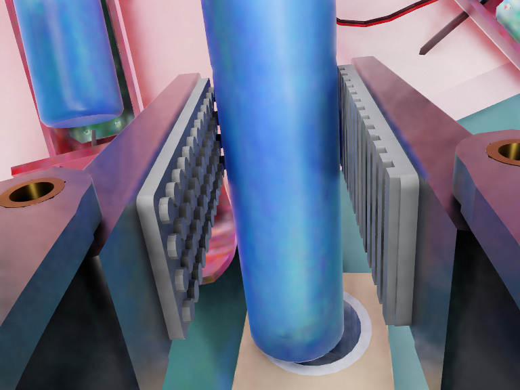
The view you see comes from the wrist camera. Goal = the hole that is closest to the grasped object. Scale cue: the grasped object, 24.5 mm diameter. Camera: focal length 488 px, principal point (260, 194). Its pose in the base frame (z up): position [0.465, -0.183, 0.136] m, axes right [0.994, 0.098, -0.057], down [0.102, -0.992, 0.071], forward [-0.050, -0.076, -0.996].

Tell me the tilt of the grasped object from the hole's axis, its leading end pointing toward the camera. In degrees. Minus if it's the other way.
4.9
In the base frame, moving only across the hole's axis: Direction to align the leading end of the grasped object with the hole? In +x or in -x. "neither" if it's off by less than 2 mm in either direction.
+x
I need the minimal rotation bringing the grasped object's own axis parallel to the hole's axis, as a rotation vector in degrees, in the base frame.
[5, 1, 0]
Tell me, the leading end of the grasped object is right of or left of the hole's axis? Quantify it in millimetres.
left, 4.2 mm
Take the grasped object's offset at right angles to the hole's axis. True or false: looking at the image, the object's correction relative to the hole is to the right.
True
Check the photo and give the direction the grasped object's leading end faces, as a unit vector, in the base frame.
[0.17, -0.89, -0.42]
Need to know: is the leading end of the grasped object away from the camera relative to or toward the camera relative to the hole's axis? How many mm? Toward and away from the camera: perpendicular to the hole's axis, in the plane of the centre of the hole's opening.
toward, 2.3 mm
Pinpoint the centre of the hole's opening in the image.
(312, 325)
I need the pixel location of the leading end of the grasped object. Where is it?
(297, 330)
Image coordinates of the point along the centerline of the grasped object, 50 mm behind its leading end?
(282, 159)
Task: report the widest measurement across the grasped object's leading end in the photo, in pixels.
90 px
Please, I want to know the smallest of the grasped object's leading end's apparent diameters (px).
66 px
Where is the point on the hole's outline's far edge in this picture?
(309, 291)
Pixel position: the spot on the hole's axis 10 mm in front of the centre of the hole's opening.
(310, 299)
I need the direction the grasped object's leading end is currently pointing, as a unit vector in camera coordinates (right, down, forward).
[0.10, 0.87, 0.48]
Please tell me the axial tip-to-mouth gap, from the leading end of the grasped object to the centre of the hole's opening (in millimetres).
1.0 mm
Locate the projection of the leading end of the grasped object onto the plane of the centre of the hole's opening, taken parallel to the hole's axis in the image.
(297, 333)
